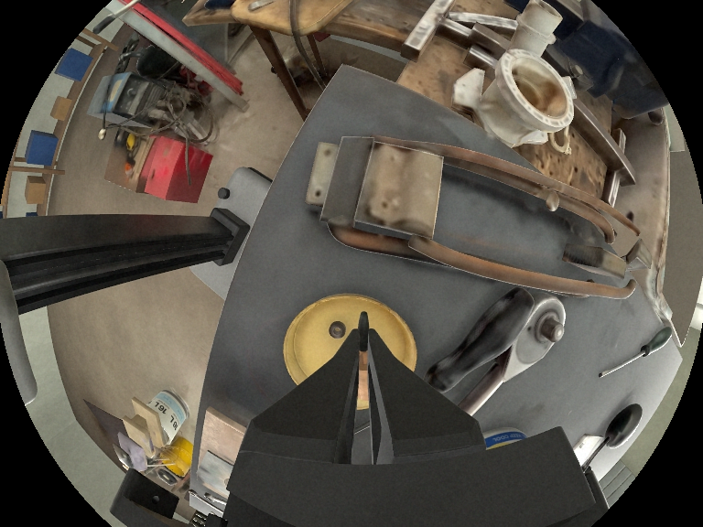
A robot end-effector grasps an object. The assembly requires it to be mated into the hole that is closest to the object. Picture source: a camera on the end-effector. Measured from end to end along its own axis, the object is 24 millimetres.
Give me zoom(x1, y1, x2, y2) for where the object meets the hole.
zoom(320, 290, 420, 390)
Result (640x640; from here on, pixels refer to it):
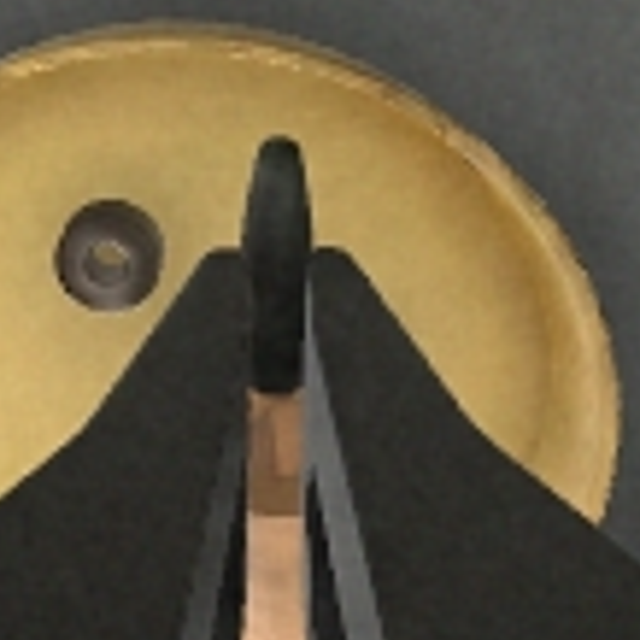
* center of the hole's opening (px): (292, 438)
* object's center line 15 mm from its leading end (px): (276, 240)
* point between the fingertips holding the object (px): (277, 310)
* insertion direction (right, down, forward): [0.12, 0.92, 0.36]
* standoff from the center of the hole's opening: 9.9 mm
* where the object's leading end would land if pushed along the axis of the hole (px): (286, 466)
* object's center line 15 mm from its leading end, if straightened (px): (256, 221)
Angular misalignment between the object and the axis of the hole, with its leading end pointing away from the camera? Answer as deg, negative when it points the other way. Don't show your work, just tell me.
9
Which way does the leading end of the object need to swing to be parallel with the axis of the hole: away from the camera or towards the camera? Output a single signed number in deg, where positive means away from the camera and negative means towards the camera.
-9
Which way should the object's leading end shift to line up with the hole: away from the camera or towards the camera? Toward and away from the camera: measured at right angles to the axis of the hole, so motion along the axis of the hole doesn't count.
away
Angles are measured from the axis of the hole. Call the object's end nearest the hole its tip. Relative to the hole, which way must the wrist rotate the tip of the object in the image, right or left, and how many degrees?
Right, 5 degrees
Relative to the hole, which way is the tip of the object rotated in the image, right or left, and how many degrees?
Left, 5 degrees
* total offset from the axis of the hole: 3.2 mm
